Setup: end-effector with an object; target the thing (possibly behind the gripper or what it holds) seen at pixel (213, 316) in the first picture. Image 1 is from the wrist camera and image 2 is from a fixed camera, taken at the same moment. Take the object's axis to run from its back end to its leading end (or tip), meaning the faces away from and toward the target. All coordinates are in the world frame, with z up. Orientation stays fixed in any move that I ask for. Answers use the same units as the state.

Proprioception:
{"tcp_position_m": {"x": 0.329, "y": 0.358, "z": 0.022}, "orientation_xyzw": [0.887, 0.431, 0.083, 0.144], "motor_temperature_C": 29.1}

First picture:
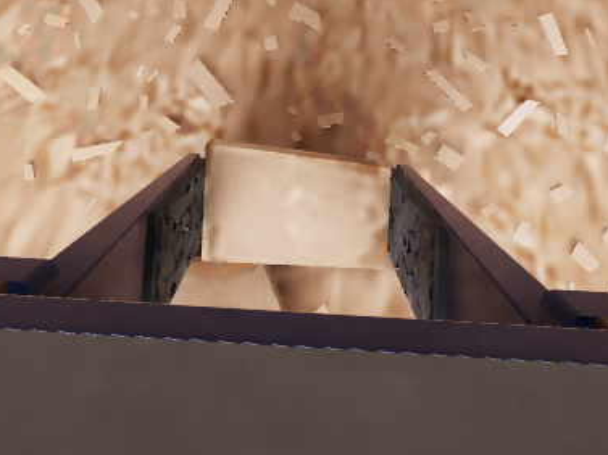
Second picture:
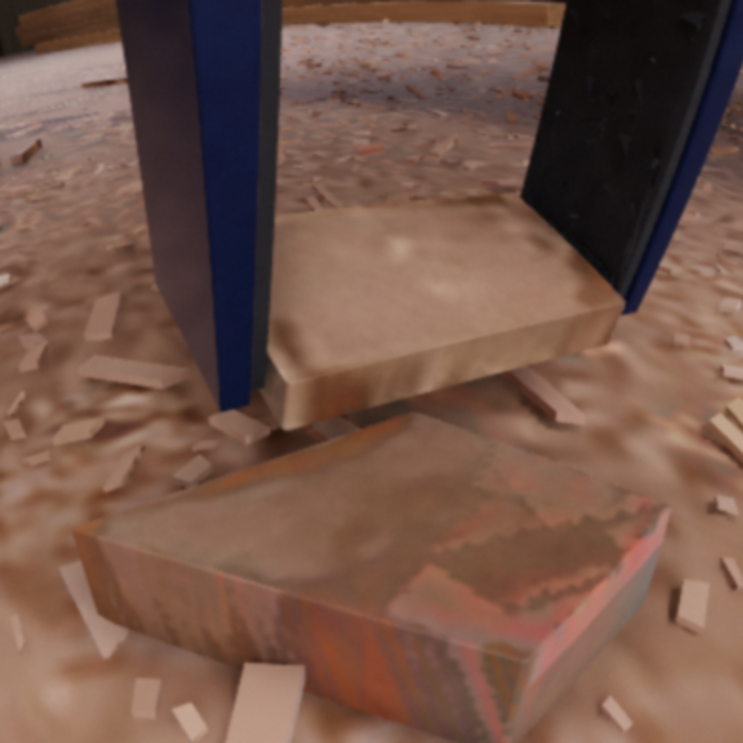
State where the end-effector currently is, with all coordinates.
{"x": 0.329, "y": 0.358, "z": 0.022}
